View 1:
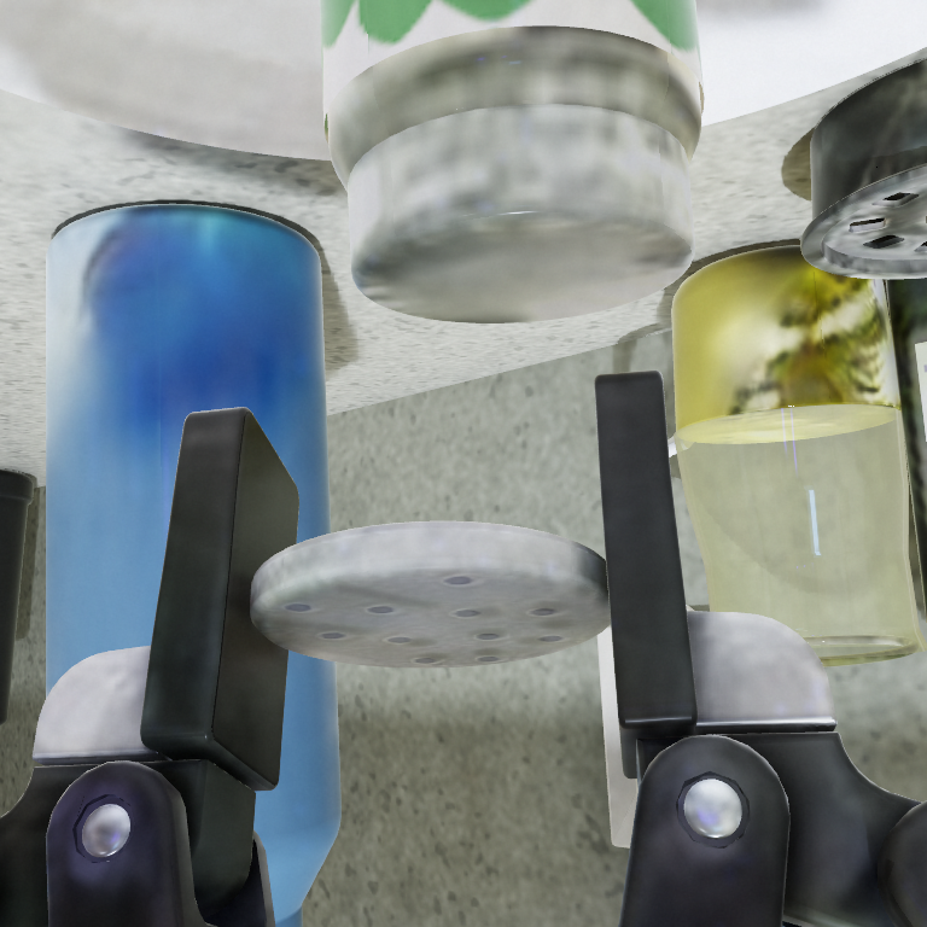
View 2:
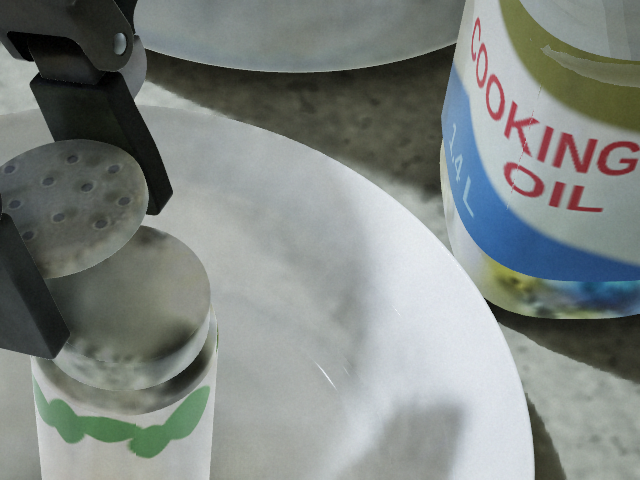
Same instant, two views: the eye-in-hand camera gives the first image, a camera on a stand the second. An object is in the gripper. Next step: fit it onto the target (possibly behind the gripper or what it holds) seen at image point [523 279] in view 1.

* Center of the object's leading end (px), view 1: (434, 582)
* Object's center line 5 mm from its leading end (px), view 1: (434, 627)
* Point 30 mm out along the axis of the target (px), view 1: (538, 528)
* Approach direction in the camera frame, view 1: [-0.05, -0.99, 0.14]
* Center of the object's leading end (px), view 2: (61, 215)
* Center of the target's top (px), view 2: (123, 290)
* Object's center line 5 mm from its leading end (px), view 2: (54, 198)
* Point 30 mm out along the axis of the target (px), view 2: (122, 211)
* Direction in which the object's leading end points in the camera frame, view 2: [0.16, 0.70, 0.70]
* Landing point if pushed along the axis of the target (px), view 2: (67, 309)
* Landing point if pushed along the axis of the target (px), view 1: (418, 266)

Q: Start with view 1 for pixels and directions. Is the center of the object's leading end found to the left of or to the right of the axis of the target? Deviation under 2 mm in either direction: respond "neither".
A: Left

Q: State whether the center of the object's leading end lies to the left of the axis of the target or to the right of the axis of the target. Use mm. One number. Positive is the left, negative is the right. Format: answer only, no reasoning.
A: 12.1

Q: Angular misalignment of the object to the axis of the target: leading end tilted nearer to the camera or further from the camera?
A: Further

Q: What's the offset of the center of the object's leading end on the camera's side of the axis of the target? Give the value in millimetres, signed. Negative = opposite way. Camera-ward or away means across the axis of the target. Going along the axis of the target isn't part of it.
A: 7.3

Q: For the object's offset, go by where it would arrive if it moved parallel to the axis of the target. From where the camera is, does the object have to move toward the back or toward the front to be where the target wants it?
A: back

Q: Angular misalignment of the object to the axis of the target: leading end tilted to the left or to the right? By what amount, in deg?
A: 1° right

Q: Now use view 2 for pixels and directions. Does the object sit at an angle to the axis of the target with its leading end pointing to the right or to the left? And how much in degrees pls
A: 13° right

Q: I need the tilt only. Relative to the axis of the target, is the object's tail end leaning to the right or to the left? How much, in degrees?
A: 13° left

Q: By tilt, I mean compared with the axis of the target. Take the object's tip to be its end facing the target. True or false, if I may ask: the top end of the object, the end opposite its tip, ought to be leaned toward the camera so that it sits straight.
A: True

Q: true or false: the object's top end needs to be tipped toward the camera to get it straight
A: true
